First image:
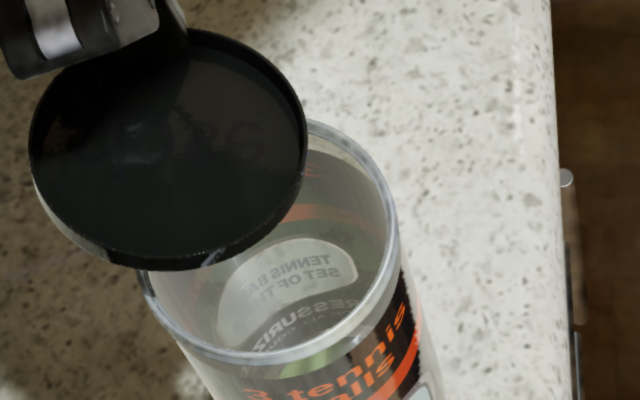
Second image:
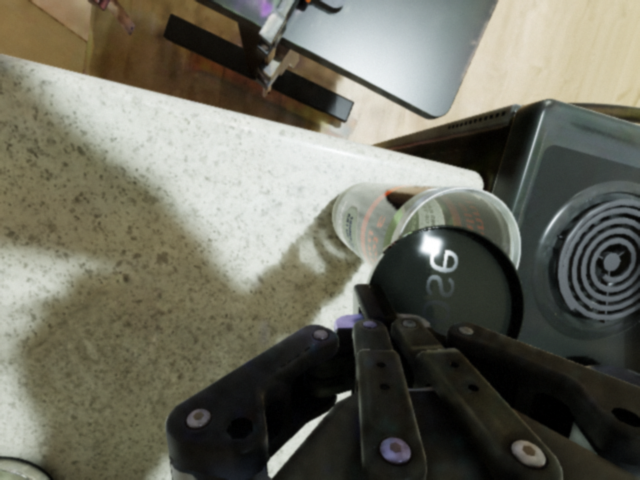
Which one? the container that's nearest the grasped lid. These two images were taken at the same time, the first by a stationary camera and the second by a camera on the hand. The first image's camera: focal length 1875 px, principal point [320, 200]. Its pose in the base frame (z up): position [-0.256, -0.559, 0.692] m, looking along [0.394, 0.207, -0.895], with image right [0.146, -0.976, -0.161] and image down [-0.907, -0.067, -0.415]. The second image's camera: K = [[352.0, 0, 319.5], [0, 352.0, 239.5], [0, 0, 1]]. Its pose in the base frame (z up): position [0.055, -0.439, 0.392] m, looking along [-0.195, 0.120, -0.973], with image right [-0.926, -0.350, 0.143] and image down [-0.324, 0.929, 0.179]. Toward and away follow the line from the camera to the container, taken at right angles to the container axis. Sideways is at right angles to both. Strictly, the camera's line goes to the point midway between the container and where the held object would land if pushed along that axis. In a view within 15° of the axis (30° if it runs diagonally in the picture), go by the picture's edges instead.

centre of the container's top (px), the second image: [459, 256]

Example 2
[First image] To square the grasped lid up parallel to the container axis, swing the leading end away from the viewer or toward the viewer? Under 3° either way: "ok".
ok

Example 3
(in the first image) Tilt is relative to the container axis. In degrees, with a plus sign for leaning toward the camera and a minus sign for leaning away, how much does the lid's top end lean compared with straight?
-2°
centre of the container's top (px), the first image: [261, 231]
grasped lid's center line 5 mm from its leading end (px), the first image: [168, 144]
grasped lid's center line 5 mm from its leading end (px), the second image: [444, 305]
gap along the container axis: 20.9 mm
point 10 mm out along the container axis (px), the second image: [469, 260]

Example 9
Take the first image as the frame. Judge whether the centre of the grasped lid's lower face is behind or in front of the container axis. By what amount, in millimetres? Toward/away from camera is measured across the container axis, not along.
behind, 24.0 mm
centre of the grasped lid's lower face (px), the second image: [440, 303]

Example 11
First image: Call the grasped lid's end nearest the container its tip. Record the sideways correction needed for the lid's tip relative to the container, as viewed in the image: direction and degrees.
Right, 13°

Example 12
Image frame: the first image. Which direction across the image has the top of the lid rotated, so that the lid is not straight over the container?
Right
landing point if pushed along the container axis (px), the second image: [422, 290]
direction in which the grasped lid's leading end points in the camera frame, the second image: [-0.05, 0.02, 1.00]
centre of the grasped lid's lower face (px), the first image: [169, 154]
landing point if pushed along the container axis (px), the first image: [186, 185]
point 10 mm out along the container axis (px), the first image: [255, 216]

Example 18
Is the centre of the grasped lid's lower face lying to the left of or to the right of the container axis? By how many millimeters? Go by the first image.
left, 13.4 mm

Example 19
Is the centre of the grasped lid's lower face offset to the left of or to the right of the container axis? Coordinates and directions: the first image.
left
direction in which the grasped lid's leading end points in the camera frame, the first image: [-0.02, 0.53, 0.85]

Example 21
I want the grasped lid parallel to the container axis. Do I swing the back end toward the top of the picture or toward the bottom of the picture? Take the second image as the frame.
down

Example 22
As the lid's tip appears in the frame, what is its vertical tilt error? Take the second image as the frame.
Tip tilted down
